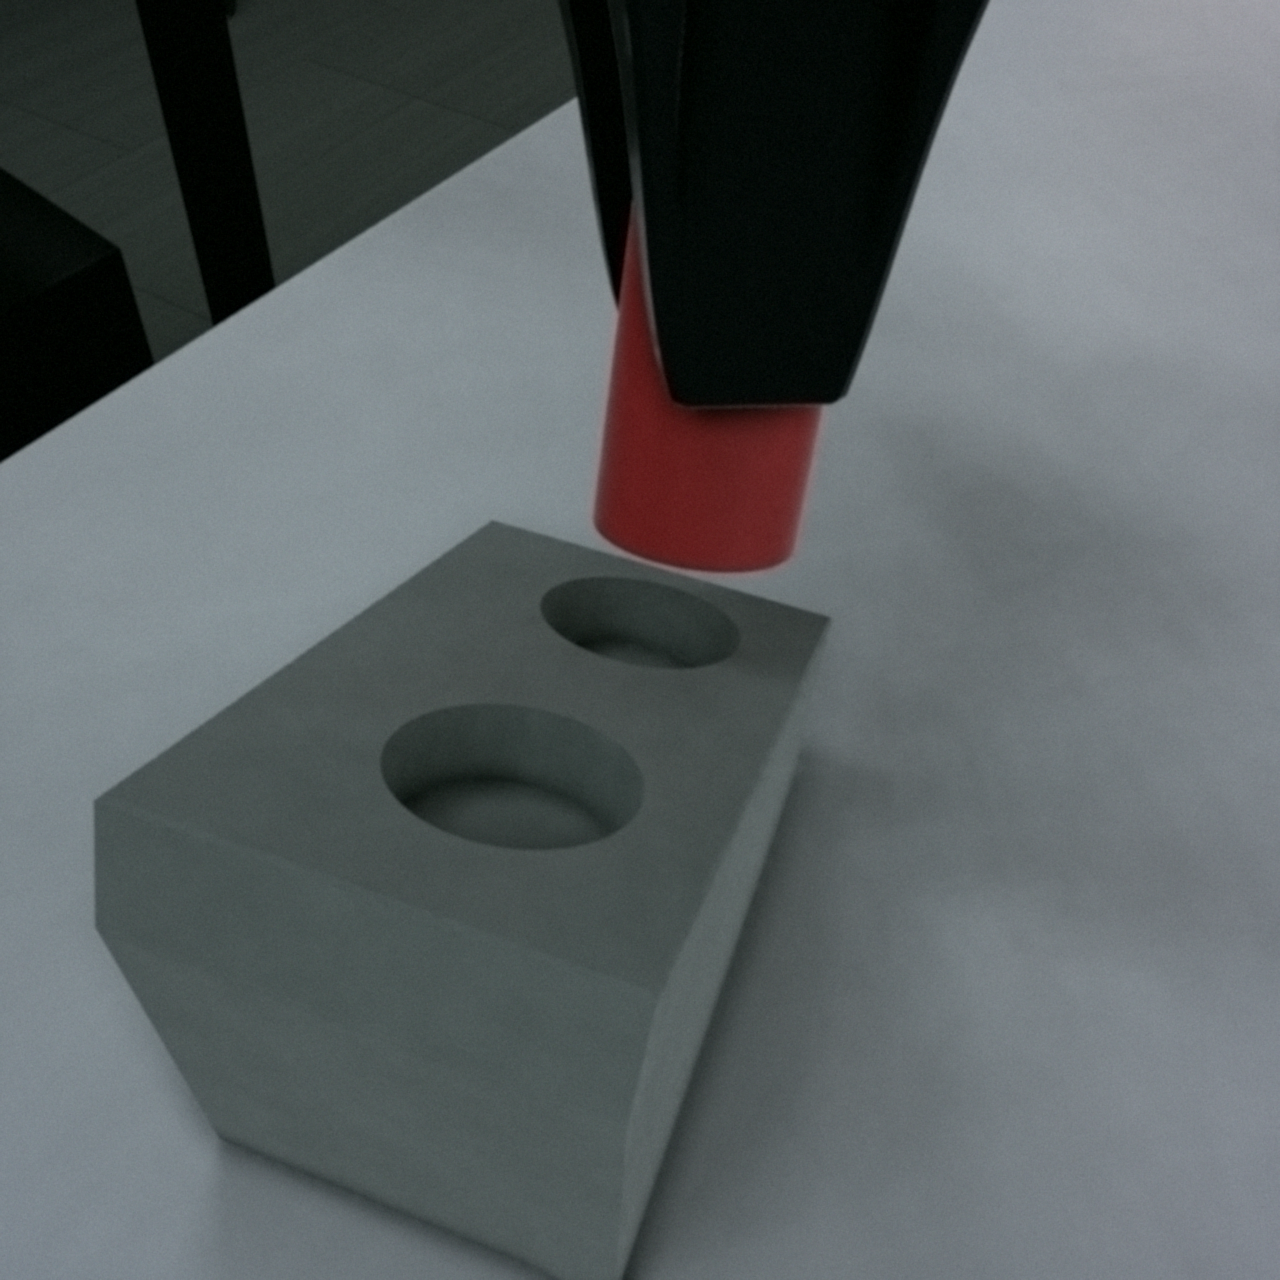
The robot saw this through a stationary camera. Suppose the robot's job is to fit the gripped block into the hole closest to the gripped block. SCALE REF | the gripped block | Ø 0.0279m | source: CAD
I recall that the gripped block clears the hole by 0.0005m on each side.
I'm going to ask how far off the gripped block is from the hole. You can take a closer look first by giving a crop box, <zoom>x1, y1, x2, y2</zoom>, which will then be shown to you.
<zoom>510, 280, 1010, 780</zoom>
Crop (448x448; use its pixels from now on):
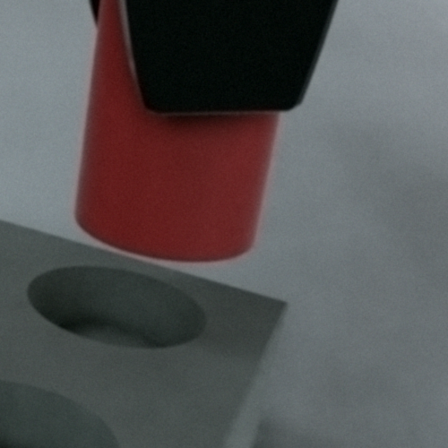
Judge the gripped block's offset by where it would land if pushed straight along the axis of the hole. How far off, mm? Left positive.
-4.8 mm
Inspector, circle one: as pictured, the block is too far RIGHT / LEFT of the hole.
Right
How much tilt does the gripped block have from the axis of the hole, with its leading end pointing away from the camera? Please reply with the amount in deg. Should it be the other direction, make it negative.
-1
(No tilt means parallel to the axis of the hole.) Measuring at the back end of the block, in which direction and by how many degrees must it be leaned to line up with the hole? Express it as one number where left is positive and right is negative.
-3°
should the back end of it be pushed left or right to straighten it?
right
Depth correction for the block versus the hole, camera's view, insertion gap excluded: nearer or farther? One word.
farther
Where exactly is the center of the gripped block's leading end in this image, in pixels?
[164, 228]
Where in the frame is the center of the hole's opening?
[117, 304]
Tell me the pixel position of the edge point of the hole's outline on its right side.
[207, 322]
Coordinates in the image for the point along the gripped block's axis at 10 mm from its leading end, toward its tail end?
[174, 165]
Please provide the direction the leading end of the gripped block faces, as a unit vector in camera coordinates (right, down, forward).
[-0.13, 0.90, 0.42]
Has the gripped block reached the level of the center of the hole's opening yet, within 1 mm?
no
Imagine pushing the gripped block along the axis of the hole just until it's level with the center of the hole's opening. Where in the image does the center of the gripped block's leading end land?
[146, 314]
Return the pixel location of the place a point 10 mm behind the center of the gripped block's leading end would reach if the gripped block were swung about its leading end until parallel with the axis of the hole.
[177, 166]
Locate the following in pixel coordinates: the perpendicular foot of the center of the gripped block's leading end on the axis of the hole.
[134, 218]
